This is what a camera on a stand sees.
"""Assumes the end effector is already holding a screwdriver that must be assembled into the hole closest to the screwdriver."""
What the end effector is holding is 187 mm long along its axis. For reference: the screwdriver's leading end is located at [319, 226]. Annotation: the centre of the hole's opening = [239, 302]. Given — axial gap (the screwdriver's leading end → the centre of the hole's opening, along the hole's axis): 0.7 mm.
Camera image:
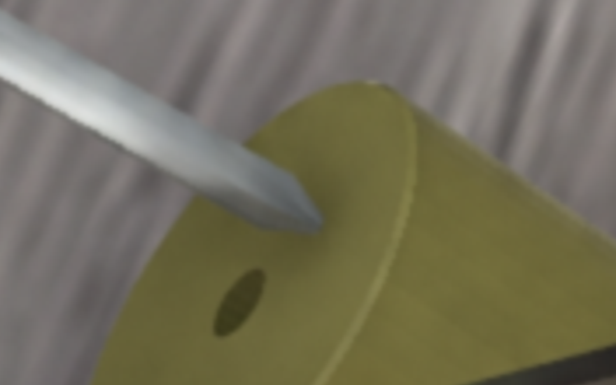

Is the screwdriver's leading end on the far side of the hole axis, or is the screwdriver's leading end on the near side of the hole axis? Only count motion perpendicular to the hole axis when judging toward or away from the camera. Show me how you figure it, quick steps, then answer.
Leading end at [319, 226], hole at [239, 302]
Gap along the axis ≈ 0.7 mm
Pushed straight in, it lands at [327, 231]
Its miss has a component of 34.1 px to the near side
Scale that way ≈ 5.16 px/mm
Offset = 34.1 / 5.16 = 6.6 mm
So: near side
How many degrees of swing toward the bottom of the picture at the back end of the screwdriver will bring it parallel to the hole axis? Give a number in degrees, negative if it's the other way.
-4
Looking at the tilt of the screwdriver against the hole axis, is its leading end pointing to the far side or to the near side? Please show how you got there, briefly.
If it were straight, the screwdriver would be seen about 66° from end-on
It's seen about 73° from end-on
Its back end leans 73 - 66 = 7° to the far side, so its leading end points to the near side
So: near side
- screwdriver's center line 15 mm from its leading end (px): [156, 134]
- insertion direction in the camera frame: [0.76, 0.52, 0.39]
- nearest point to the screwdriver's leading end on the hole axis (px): [232, 298]
